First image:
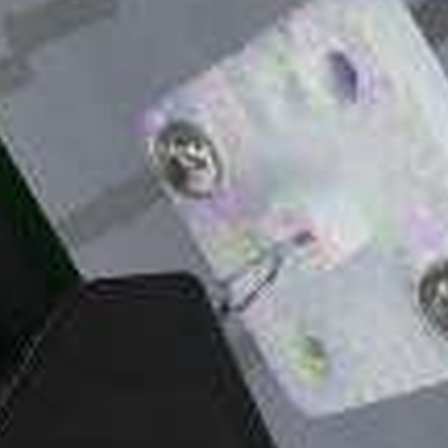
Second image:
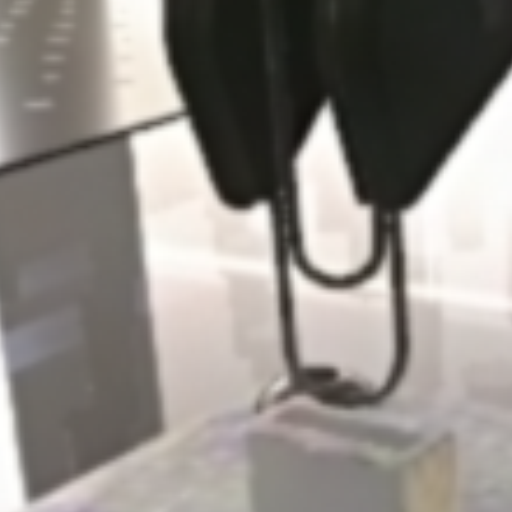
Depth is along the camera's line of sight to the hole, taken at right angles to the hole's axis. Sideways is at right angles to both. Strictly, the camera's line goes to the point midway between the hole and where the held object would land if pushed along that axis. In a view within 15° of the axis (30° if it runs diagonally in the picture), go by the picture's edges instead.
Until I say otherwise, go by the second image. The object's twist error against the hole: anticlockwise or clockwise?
The twist error is anticlockwise.

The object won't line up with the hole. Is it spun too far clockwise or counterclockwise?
It's spun 30° too far counterclockwise.

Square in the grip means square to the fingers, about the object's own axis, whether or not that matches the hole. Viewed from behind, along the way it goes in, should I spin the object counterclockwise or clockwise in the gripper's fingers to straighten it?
clockwise

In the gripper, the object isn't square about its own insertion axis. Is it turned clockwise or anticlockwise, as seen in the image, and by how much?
anticlockwise, 16°

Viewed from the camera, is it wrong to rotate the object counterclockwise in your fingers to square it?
Yes
